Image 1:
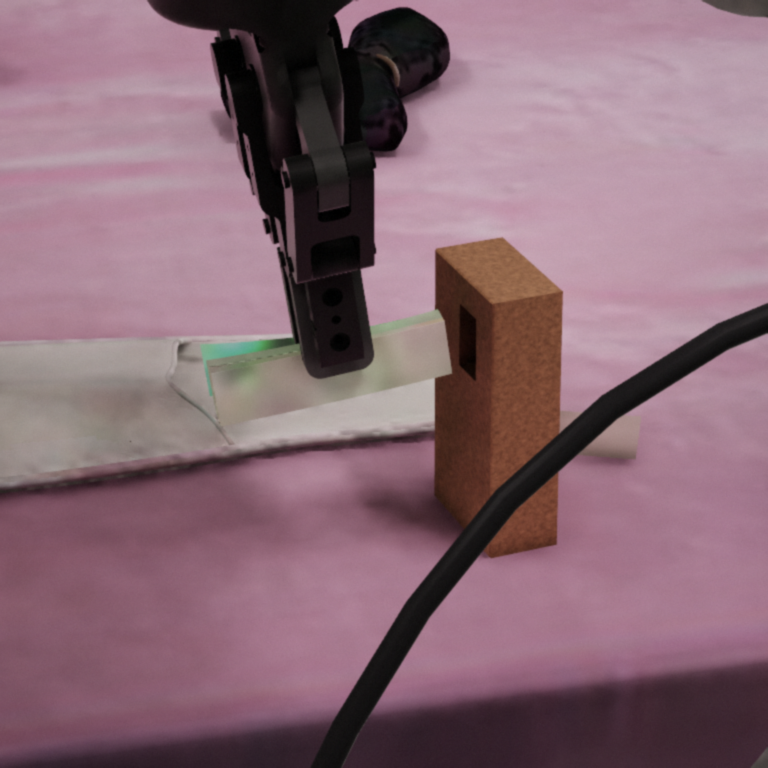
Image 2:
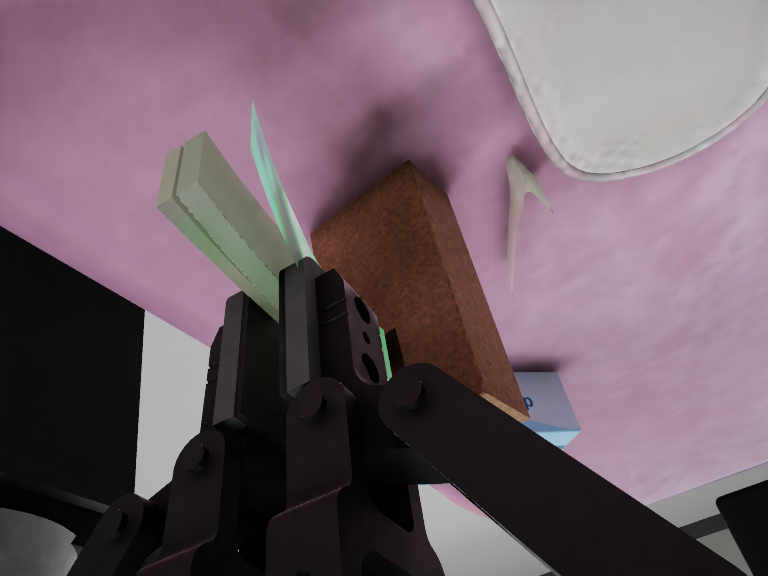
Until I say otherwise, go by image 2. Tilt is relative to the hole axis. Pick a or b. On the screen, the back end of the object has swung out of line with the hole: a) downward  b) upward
b
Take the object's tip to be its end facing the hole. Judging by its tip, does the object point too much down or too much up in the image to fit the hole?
down
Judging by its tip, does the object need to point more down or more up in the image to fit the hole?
up
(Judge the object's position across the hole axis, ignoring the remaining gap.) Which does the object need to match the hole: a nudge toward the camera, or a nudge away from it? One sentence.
It needs a nudge away from the camera.
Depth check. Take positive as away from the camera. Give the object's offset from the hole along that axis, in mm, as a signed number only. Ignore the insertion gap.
-1.8
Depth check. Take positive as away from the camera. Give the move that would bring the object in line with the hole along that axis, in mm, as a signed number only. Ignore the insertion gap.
+1.8
